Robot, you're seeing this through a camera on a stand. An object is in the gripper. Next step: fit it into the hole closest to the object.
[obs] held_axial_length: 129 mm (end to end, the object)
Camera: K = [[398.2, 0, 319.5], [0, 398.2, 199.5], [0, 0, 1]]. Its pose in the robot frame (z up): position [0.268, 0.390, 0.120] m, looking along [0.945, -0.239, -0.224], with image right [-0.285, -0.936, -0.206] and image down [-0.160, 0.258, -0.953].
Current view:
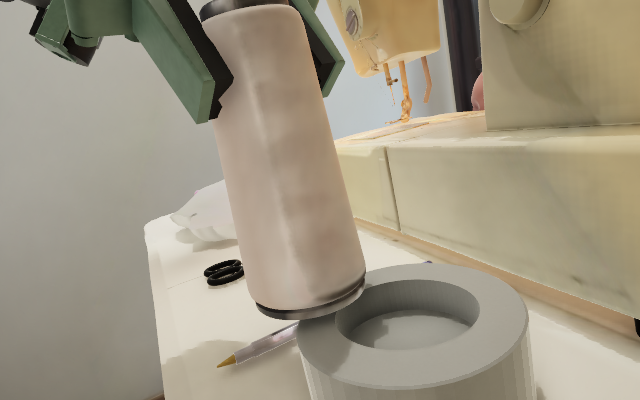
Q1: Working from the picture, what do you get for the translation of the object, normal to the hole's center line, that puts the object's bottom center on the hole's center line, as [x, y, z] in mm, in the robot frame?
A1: [-36.0, -29.7, 0.0]

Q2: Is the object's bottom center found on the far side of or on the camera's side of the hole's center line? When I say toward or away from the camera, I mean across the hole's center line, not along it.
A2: Far side
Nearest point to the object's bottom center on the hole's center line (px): (402,303)
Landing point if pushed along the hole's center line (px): (311,297)
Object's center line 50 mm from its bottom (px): (287,191)

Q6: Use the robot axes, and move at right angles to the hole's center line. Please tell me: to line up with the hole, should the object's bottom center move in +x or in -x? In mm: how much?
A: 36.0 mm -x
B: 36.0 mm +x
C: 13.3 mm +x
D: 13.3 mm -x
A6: A
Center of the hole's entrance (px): (404,309)
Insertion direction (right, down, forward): [0.21, 0.95, 0.22]
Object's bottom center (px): (310,292)

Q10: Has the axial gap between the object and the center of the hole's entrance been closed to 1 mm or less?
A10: No
